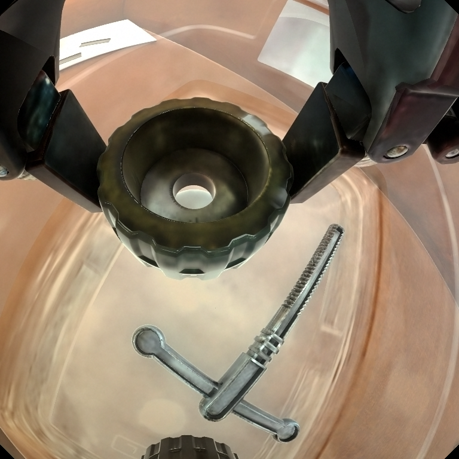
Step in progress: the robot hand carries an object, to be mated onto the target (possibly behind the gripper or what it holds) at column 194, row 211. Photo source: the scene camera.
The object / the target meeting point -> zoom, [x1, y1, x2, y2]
[100, 120, 300, 320]
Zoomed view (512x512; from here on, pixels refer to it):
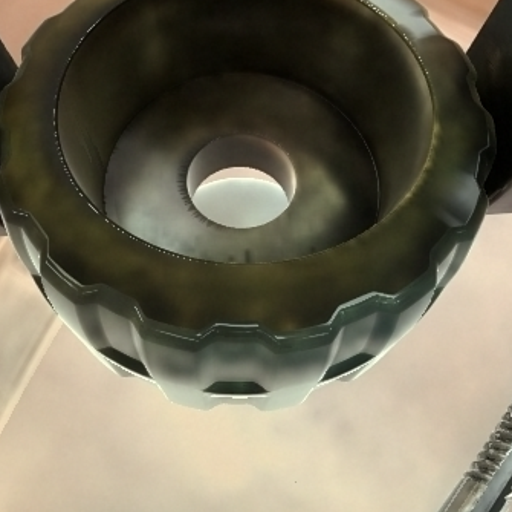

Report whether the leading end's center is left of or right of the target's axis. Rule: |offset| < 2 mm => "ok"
ok

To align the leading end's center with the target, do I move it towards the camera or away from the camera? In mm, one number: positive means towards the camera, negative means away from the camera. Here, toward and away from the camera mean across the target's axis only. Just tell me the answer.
2

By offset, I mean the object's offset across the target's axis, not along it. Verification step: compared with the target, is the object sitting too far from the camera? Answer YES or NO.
YES

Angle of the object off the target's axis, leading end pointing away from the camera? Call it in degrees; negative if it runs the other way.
-0.1

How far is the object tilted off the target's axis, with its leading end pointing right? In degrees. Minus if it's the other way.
-0.7
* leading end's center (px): (239, 211)
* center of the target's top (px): (241, 234)
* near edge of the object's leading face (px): (238, 414)
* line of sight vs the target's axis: 25.5°
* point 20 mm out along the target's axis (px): (243, 166)
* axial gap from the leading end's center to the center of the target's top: 4 mm
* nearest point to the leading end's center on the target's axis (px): (241, 222)
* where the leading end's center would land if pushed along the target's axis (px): (239, 224)
